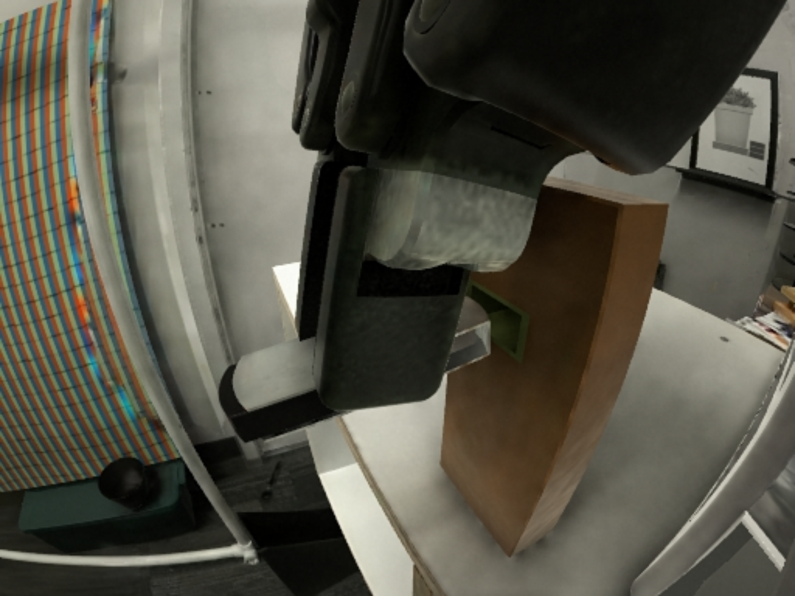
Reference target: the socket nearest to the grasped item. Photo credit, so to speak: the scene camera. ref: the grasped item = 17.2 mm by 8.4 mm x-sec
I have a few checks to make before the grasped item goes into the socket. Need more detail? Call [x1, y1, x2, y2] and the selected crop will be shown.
[150, 100, 630, 580]
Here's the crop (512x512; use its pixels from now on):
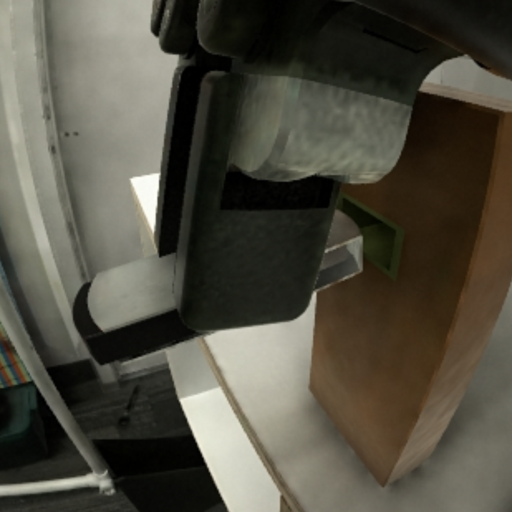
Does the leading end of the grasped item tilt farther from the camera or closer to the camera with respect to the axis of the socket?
Closer
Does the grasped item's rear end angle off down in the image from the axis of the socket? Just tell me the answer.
Yes
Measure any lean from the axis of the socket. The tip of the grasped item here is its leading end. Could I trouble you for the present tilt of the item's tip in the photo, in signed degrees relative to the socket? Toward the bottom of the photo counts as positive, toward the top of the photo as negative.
-6°
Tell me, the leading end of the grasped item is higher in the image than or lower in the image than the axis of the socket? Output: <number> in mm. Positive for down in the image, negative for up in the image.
-1.5
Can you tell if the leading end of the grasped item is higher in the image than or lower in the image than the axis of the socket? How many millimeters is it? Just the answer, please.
1.5 mm higher
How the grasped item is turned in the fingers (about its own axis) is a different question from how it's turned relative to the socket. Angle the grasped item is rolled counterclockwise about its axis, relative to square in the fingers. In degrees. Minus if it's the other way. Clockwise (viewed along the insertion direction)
0
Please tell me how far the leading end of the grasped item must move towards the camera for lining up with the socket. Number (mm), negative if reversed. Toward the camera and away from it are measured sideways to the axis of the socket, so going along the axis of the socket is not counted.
-1.1
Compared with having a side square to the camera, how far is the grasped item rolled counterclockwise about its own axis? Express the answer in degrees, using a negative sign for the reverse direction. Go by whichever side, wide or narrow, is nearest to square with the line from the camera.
-36
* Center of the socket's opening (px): x=365, y=232
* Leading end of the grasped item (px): x=351, y=228
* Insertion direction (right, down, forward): [0.91, -0.19, 0.36]
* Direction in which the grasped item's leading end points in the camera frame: [0.90, -0.30, 0.31]
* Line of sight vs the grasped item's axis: 61°
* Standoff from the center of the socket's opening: 4.1 mm
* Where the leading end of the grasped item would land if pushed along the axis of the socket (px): x=366, y=224
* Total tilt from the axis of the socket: 7°
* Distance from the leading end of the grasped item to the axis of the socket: 1.9 mm
